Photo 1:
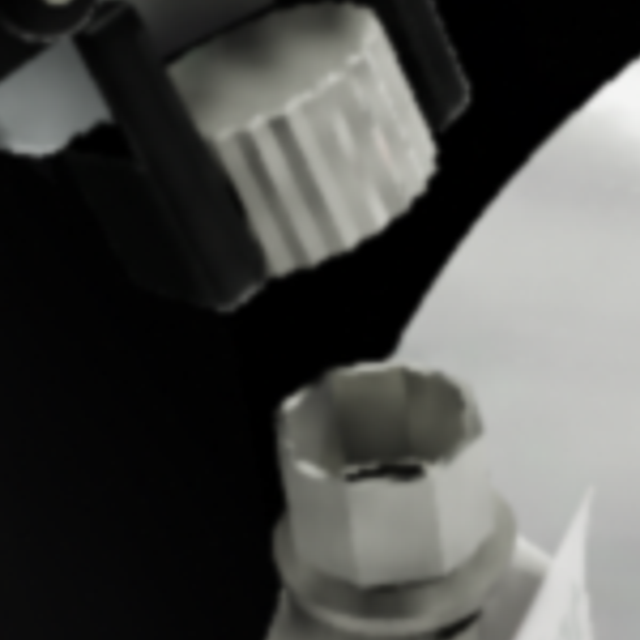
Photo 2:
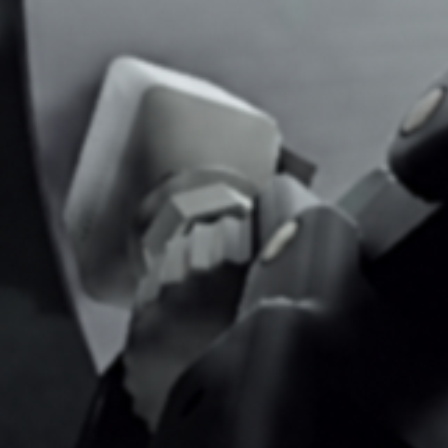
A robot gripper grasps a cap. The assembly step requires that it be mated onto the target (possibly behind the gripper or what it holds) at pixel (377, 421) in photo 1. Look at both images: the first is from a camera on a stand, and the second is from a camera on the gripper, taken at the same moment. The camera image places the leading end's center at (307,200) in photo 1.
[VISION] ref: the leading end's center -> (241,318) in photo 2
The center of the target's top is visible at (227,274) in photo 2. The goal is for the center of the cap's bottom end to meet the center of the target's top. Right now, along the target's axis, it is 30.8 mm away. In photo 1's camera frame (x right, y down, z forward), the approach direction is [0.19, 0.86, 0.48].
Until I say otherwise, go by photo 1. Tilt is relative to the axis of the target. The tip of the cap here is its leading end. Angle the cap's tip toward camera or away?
away
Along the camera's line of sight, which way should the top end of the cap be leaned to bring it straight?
Toward the camera
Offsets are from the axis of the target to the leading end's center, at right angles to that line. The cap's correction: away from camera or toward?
Toward the camera.
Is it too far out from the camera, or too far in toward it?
Too far out from the camera, 4.8 mm.
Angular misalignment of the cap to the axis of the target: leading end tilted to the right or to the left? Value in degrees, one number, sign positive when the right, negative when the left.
15
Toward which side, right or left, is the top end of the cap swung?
left
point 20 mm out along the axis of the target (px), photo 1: (359,290)
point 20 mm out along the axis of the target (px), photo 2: (256,313)
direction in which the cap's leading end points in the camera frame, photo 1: [0.43, 0.82, 0.39]
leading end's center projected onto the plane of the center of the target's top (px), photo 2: (198,256)
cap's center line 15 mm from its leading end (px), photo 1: (259,96)
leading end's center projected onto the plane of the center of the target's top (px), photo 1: (338,403)
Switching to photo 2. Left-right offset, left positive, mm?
5.4 mm
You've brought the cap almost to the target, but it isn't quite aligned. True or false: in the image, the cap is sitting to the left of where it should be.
True
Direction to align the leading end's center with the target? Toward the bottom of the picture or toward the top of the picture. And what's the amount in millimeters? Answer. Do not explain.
down, 3.9 mm
